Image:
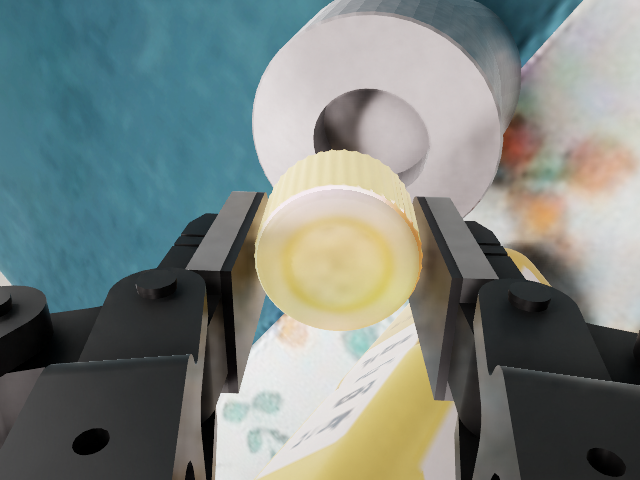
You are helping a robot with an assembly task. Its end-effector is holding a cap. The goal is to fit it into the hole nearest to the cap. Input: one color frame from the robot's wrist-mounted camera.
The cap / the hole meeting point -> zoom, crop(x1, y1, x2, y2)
crop(230, 60, 530, 360)
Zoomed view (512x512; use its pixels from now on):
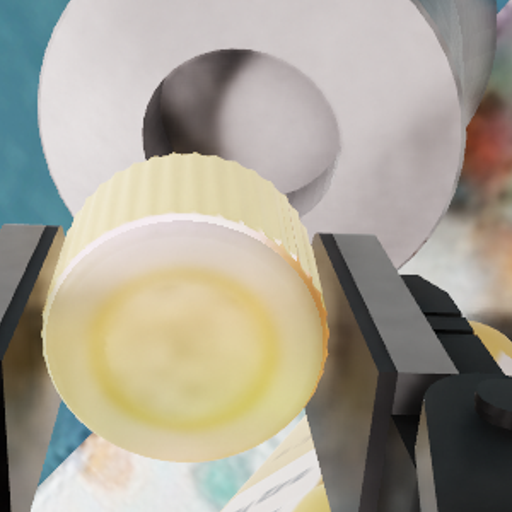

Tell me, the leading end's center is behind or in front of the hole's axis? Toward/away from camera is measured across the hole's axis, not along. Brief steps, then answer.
Leading end at (186, 273), hole at (238, 146)
Gap along the axis ≈ 38.1 mm
Pushed straight in, it lands at (241, 137)
Its miss has a component of 9.7 px toward the viewer
Scale that way ≈ 5.76 px/mm
Offset = 9.7 / 5.76 = 1.7 mm
=> in front

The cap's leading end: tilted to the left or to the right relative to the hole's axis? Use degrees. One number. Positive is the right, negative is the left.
-8

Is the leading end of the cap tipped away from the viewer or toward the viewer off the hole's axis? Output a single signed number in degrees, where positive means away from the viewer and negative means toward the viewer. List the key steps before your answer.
Leading end at (186, 273)
10 mm back along its center line: (184, 310)
If it were straight, that would be at (167, 322)
The difference has a component of 15.6 px toward the viewer
At about 6.77 px/mm, that's 15.6 / 6.77 = 2.3 mm
Its back end leans asin(2.3 / 10) = 13° that way, so its leading end points away from the viewer
=> 13

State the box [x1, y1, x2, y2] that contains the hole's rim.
[142, 49, 340, 232]

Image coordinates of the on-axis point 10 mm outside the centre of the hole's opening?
(226, 176)

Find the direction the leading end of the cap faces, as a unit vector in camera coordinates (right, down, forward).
[0.06, -0.45, 0.89]

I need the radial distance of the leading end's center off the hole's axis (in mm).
1.7 mm

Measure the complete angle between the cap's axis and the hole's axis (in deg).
15°
